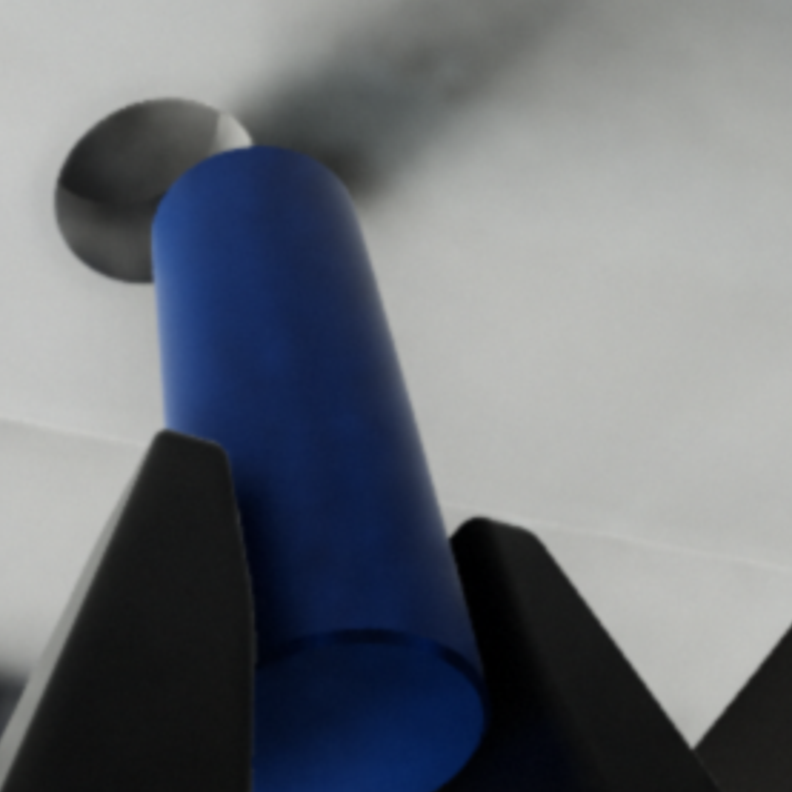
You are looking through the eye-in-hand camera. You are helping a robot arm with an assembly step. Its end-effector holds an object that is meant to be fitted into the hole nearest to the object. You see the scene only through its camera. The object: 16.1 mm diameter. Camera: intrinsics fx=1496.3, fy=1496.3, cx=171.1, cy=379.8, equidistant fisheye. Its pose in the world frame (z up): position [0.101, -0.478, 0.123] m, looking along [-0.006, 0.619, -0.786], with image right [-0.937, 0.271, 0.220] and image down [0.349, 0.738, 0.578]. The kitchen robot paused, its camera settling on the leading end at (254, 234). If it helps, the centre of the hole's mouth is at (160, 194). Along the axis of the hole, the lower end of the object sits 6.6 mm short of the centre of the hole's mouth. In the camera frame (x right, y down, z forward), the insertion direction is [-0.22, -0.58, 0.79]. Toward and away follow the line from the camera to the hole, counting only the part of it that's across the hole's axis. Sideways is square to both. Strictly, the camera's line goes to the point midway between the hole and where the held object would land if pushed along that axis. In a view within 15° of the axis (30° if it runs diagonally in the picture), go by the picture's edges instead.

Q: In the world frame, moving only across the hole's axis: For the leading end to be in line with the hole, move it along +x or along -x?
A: +x

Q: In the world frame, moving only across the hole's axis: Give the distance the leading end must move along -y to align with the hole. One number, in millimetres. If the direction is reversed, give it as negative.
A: 2

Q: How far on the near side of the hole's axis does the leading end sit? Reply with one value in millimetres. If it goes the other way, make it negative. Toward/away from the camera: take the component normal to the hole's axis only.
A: -3

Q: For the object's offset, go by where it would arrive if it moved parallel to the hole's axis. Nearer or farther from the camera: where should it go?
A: nearer

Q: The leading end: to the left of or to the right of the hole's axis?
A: right

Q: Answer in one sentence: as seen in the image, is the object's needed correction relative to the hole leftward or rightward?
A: Its needed correction is leftward.

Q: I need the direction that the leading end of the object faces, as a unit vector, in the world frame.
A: [-0.17, 0.03, -0.98]

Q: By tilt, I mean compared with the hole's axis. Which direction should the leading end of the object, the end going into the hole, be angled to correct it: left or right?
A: left

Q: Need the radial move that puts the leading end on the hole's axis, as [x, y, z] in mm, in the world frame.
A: [5.7, -2.3, 0.0]
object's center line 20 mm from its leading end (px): (282, 392)
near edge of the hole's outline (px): (117, 111)
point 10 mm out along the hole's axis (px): (188, 258)
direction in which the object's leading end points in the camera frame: [-0.05, -0.61, 0.79]
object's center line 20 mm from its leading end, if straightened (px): (333, 383)
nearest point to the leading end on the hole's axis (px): (178, 235)
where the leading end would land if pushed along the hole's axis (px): (233, 193)
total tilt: 10°
